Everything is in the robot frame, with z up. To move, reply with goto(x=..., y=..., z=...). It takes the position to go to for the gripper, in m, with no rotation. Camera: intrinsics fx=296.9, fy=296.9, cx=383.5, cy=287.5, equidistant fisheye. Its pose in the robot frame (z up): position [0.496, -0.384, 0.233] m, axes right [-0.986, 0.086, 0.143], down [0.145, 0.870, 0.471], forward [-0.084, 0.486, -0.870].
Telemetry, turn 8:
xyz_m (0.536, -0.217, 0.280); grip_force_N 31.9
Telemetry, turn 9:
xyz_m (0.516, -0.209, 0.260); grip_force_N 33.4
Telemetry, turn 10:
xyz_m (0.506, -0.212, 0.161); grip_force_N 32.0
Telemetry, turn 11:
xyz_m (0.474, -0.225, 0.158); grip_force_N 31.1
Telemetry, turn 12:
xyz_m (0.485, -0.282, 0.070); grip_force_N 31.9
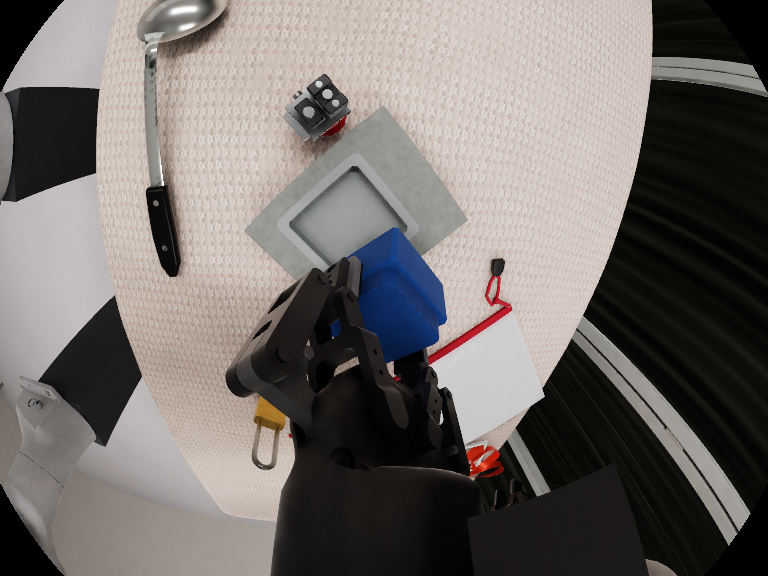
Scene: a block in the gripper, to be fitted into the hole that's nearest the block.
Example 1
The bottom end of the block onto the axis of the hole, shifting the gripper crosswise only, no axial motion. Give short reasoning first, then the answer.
Now at (0.485, -0.282, 0.070)
Move by (0.021, -0.036, 0.000)
x: 0.485 + 0.021 = 0.506
y: -0.282 - 0.036 = -0.318
z: 0.070 + 0.000 = 0.070
Answer: goto(x=0.506, y=-0.318, z=0.070)
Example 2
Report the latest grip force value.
31.9 N
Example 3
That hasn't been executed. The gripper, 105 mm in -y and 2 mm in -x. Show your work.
Now at (0.485, -0.282, 0.070)
Move by (-0.002, -0.105, 0.000)
x: 0.485 - 0.002 = 0.483
y: -0.282 - 0.105 = -0.387
z: 0.070 + 0.000 = 0.070
Answer: goto(x=0.483, y=-0.387, z=0.070)
